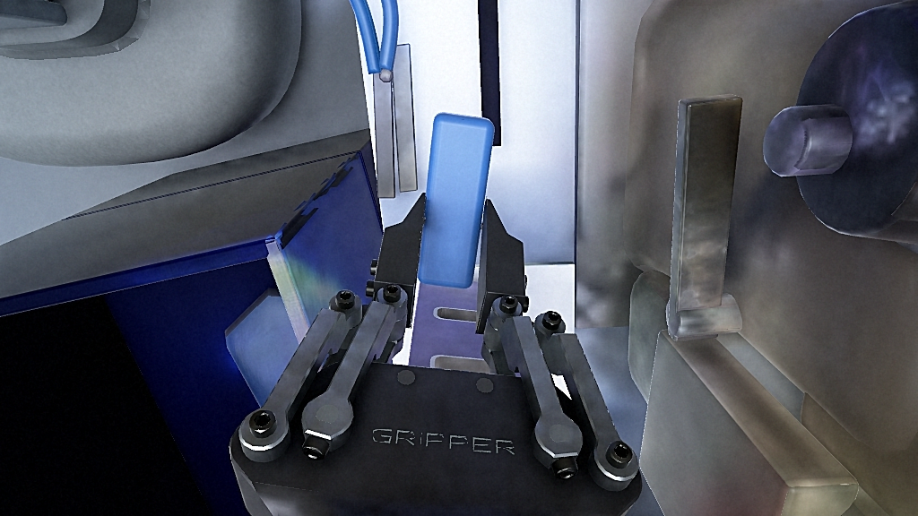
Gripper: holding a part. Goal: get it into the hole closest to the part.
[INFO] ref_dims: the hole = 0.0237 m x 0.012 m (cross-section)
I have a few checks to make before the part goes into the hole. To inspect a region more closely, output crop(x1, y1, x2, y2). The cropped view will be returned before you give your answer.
crop(200, 40, 580, 420)
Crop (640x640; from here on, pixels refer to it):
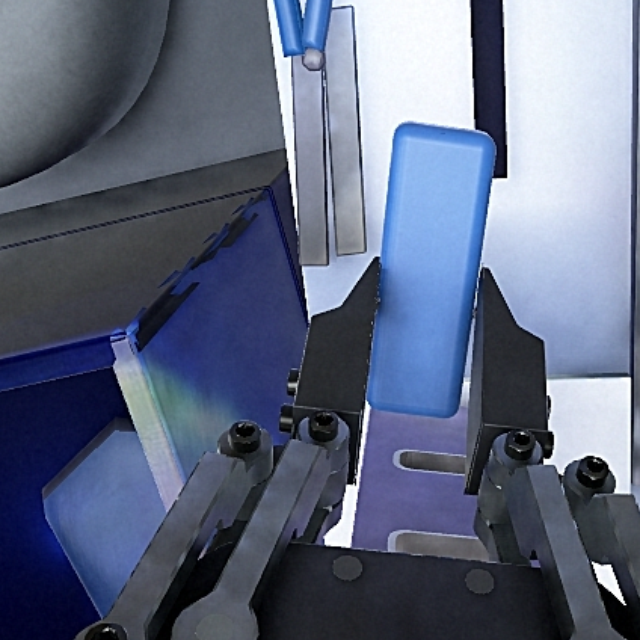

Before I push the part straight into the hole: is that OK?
Not yet. Move the part 1.19 cm right and 0.86 cm toward the camera. Then slide it straight in.

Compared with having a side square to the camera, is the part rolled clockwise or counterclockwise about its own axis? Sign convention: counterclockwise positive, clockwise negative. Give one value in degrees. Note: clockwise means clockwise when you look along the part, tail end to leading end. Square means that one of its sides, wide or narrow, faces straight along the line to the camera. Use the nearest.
3.0

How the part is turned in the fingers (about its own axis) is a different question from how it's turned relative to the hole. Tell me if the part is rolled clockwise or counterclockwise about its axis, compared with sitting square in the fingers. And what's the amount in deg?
0.5 degrees counterclockwise
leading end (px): (411, 411)
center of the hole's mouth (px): (442, 548)
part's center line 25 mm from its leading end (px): (424, 313)
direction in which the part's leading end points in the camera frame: [-0.13, 0.94, 0.33]
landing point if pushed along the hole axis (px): (398, 524)
